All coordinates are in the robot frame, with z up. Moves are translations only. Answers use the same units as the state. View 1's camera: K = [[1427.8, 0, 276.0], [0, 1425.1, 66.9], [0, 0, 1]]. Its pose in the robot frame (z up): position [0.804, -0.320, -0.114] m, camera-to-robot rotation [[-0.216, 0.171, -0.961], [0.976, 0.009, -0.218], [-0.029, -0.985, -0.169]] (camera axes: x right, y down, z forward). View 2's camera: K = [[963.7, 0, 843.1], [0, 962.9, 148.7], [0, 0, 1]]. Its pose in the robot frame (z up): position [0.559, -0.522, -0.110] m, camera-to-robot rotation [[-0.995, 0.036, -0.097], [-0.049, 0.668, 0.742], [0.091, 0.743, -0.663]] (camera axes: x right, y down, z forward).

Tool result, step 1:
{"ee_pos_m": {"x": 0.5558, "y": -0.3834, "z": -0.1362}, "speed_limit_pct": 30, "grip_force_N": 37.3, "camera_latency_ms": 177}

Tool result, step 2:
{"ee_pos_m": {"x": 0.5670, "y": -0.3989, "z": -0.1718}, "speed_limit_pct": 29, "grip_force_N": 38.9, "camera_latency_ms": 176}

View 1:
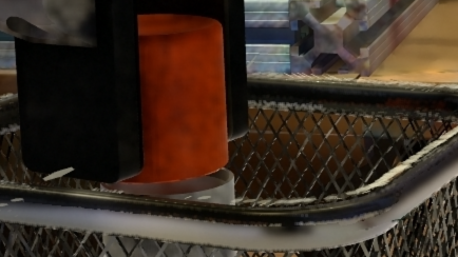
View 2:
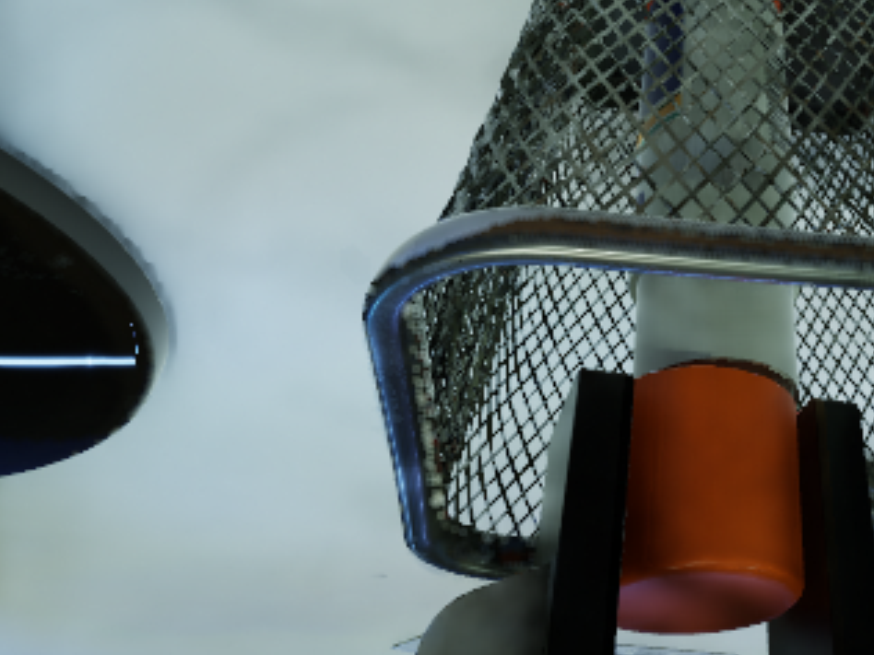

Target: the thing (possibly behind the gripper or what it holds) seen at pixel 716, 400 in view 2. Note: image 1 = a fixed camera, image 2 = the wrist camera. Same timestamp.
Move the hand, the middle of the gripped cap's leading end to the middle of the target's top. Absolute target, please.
{"x": 0.5646, "y": -0.3968, "z": -0.1749}
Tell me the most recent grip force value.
38.9 N
